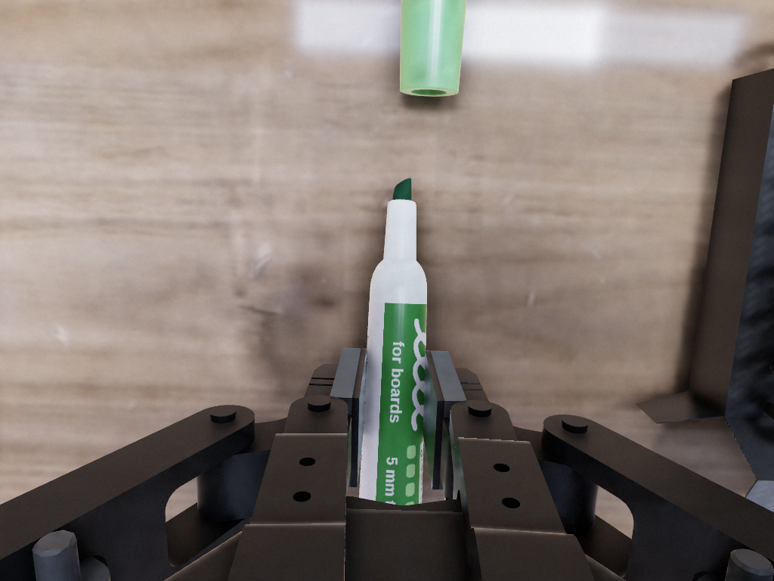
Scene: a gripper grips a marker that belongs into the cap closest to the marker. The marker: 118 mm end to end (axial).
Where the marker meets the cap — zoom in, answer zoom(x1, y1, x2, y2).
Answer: zoom(280, 10, 520, 250)
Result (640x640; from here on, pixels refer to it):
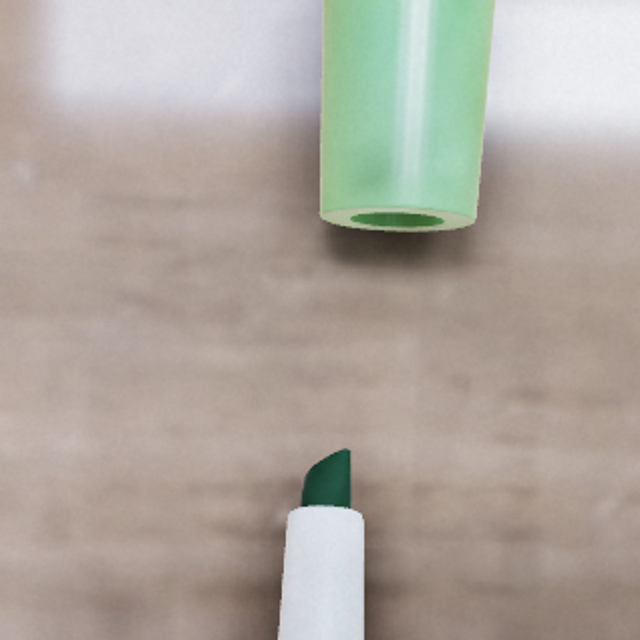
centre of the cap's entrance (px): [397, 219]
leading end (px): [336, 449]
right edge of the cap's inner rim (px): [445, 221]
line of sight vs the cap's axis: 82 deg
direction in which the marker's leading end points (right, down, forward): [0.04, -1.00, 0.01]
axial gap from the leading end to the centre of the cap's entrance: 22.8 mm
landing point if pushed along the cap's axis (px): [346, 221]
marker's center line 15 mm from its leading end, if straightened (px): [329, 591]
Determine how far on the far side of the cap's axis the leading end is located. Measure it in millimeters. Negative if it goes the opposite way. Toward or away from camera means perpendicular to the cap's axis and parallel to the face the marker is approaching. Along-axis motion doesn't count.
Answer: 2.6
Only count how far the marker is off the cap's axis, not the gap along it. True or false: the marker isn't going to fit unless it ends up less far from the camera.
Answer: True
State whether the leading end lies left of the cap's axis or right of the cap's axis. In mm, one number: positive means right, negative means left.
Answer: -5.2
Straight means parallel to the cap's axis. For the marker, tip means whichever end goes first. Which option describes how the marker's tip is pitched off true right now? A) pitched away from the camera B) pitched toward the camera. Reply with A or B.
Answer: A
